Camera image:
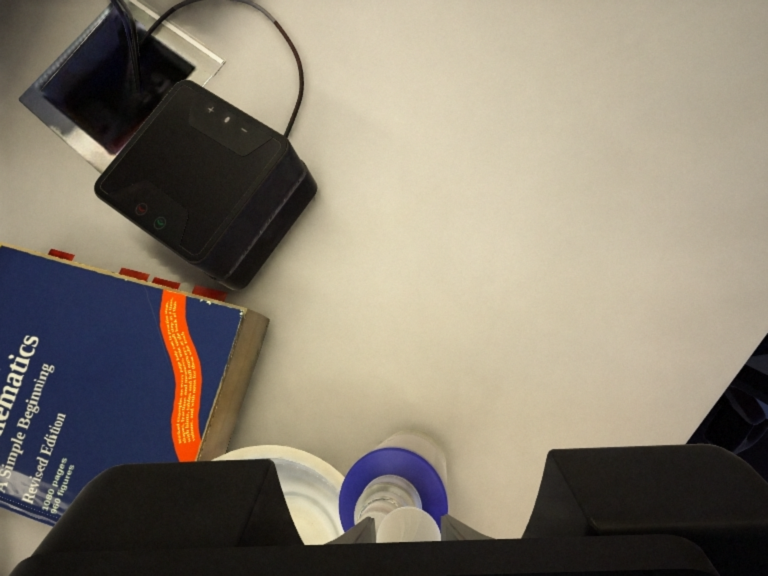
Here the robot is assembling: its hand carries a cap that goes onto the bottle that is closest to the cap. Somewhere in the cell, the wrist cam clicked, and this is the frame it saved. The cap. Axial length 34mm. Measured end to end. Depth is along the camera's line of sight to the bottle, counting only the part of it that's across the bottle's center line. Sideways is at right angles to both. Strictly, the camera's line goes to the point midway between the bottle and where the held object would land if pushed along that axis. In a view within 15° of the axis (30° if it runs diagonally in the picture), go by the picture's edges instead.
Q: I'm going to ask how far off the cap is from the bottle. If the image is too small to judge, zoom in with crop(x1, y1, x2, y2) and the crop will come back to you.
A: crop(300, 396, 480, 576)
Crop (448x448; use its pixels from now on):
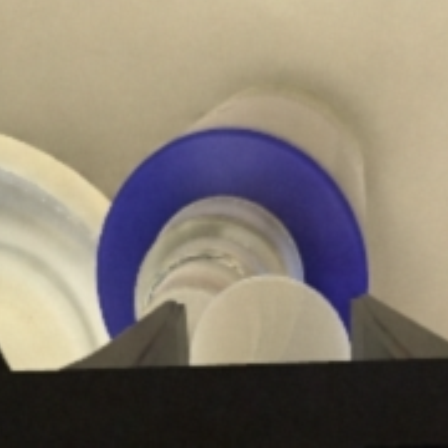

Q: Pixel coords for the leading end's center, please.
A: [270, 359]

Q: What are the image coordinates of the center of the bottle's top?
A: [189, 353]

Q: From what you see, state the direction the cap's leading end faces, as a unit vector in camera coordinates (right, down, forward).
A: [0.04, 0.13, 0.99]

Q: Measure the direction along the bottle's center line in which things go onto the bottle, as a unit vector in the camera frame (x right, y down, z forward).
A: [0.12, 0.24, 0.96]

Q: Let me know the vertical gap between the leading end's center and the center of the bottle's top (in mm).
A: 3 mm

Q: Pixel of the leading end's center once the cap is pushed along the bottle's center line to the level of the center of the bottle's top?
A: [272, 353]

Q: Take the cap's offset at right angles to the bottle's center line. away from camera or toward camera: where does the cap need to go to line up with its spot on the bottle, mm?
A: away from camera, 5 mm

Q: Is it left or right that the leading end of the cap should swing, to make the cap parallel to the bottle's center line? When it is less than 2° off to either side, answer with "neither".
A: right

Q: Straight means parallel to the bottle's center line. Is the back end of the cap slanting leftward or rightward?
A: It slants rightward.
